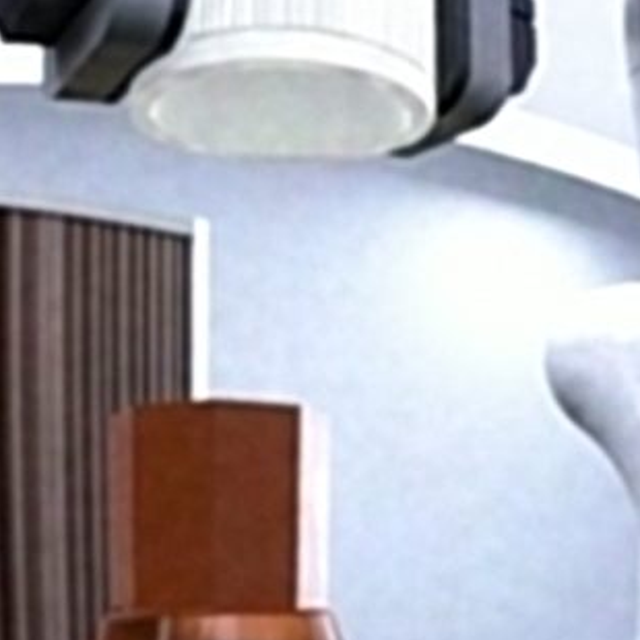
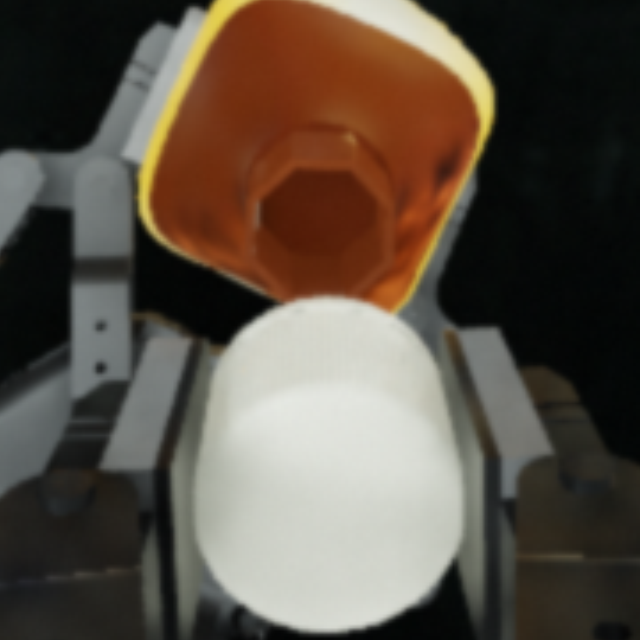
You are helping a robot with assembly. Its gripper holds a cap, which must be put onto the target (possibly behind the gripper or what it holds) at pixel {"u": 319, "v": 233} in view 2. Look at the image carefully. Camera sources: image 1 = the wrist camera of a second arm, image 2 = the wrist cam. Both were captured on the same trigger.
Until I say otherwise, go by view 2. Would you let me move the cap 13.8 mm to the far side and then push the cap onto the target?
No. That move goes the wrong way. Swing the cap's rear end 2° to the near side, pivoting on its leading end. Move the cap 13.8 mm to the near side. Then guide it straight on.
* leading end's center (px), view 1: (281, 116)
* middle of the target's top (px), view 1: (218, 415)
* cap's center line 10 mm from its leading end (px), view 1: (282, 37)
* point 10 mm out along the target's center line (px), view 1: (218, 330)
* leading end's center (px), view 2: (326, 408)
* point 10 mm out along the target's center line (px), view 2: (320, 251)
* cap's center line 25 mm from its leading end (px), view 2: (330, 512)
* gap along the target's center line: 31.6 mm
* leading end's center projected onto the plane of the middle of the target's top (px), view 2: (323, 323)
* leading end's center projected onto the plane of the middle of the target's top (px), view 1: (280, 397)
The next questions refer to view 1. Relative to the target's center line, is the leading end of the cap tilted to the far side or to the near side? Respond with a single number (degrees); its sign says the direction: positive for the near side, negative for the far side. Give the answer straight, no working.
-2
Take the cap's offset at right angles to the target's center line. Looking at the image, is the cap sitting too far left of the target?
No
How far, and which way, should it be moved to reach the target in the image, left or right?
6.3 mm left
